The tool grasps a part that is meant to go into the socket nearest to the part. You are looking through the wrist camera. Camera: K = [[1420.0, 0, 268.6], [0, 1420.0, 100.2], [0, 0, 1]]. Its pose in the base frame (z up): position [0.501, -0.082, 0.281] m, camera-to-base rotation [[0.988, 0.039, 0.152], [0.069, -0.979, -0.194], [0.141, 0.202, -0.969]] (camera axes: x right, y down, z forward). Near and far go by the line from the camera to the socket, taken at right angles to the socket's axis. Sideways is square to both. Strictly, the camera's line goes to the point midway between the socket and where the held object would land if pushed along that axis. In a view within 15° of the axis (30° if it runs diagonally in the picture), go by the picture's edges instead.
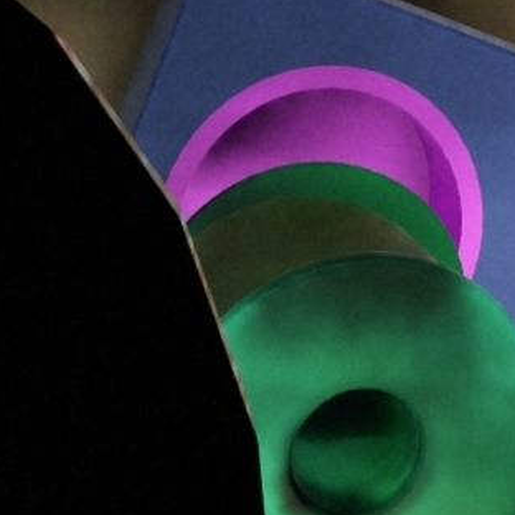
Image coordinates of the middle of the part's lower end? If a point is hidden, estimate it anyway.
(305, 324)
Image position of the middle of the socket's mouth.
(319, 235)
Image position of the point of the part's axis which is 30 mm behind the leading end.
(350, 425)
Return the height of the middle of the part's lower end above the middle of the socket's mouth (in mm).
36 mm
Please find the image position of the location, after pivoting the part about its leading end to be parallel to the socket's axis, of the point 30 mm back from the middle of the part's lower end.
(345, 410)
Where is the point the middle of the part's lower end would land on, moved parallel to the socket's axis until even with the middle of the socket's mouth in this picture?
(269, 248)
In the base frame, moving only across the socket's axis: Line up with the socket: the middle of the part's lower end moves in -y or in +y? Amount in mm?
+y, 2 mm
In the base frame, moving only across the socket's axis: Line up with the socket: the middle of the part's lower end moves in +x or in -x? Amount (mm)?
+x, 8 mm
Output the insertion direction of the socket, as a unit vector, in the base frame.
[0.00, 0.00, -1.00]
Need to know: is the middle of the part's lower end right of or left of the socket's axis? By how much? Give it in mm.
left, 9 mm
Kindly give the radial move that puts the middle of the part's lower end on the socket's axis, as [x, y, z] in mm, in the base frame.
[8.5, 2.4, 0.0]
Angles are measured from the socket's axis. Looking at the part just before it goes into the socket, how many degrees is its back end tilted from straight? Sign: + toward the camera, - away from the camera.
-4°
